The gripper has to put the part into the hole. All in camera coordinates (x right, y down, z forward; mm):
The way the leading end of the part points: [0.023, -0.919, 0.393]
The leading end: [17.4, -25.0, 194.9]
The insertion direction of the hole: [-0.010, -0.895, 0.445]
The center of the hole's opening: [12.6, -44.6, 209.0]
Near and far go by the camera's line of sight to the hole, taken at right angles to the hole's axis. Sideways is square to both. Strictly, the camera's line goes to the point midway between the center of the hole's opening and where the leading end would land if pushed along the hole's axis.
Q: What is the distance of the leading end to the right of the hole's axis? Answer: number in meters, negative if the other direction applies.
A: 0.0049

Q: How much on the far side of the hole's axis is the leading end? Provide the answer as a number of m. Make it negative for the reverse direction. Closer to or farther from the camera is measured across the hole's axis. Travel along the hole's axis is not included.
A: -0.0034

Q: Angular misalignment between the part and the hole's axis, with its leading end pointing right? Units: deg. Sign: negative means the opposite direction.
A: 2

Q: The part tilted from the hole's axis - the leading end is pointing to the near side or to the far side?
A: Near side
